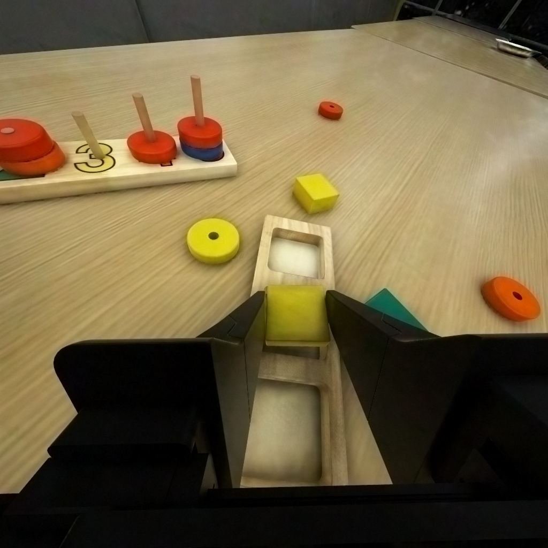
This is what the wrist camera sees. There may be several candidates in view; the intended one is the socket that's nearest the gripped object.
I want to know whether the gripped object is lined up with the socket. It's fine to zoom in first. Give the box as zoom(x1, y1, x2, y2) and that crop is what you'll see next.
zoom(240, 260, 370, 390)
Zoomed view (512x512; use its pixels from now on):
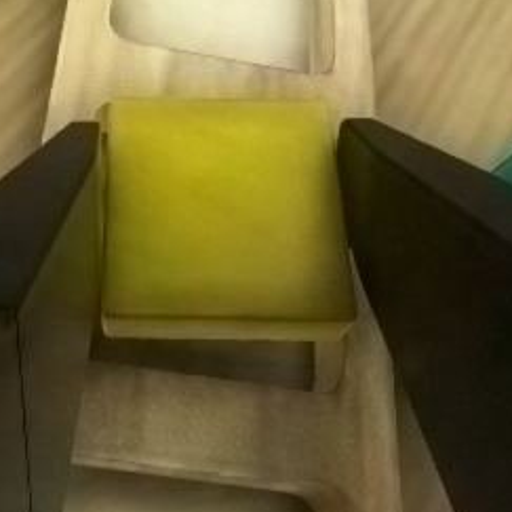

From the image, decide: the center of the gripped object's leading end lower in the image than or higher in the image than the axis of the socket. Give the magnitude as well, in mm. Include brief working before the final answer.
Leading end at (217, 228), socket at (212, 235)
Gap along the axis ≈ 3.1 mm
Pushed straight in, it lands at (211, 235)
Its miss has a component of 0.0 px up in the image
Scale that way ≈ 6.6 px/mm
Offset = 0.0 / 6.6 = 0.0 mm
Answer: 0.0 mm

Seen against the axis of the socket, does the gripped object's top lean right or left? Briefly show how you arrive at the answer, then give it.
Leading end at (217, 228)
10 mm back along its center line: (223, 200)
If it were straight, that would be at (235, 203)
The difference has a component of 11.1 px left
At about 7.29 px/mm, that's 11.1 / 7.29 = 1.5 mm
Its top leans asin(1.5 / 10) = 9° that way, so its leading end points right
Answer: left

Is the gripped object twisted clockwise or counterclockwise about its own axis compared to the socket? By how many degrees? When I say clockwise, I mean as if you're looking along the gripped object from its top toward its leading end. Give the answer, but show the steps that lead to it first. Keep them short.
Across its leading end, its midline runs from (106, 226) to (327, 229)
Matched to the socket, that would run from (107, 217) to (328, 239)
So it's rolled about 5° counterclockwise
Answer: counterclockwise, 5°

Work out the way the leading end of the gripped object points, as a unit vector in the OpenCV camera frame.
[-0.01, 0.55, 0.83]
